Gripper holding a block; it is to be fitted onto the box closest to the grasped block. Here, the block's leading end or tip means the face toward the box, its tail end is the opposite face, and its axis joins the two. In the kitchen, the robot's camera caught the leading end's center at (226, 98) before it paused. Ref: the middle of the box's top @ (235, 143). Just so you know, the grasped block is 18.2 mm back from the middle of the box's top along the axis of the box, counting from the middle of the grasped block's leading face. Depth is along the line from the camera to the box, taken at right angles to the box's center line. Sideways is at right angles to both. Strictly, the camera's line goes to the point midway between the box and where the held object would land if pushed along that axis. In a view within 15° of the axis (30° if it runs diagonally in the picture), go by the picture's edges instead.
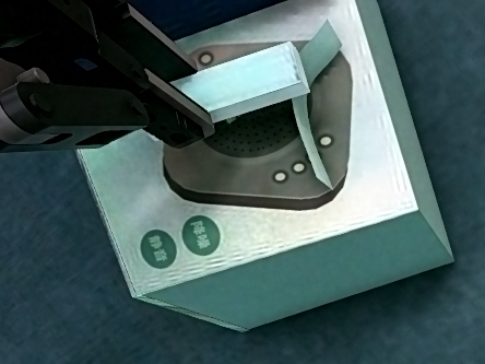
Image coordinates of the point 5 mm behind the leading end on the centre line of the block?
(219, 91)
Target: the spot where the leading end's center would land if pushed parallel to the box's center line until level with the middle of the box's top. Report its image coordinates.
(246, 118)
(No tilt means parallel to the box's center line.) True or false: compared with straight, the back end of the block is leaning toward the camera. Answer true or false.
false
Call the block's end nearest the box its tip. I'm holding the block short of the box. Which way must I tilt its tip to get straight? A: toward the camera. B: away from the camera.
B
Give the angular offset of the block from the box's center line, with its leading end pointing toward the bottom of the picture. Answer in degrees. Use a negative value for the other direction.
2
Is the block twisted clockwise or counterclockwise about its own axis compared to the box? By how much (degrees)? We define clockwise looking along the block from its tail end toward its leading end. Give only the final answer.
1° clockwise
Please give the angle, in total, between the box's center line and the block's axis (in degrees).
7
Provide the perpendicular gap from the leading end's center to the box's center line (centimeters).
1.36
